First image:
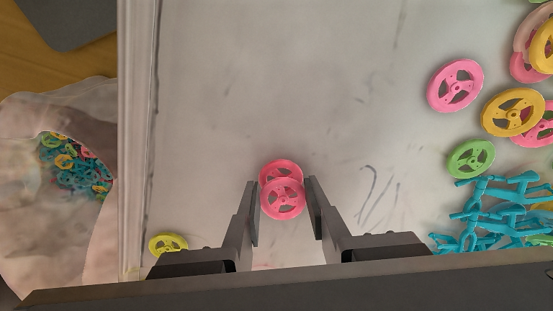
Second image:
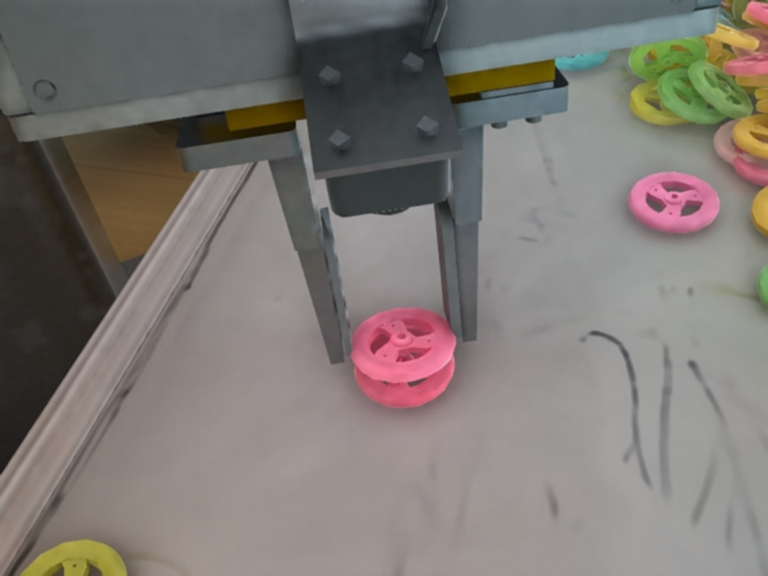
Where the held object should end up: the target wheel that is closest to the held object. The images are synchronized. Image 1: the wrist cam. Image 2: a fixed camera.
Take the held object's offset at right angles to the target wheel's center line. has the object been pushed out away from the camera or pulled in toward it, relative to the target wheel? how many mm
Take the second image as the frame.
pulled in toward the camera, 5 mm

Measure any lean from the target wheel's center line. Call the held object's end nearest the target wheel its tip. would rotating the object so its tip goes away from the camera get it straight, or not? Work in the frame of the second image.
yes
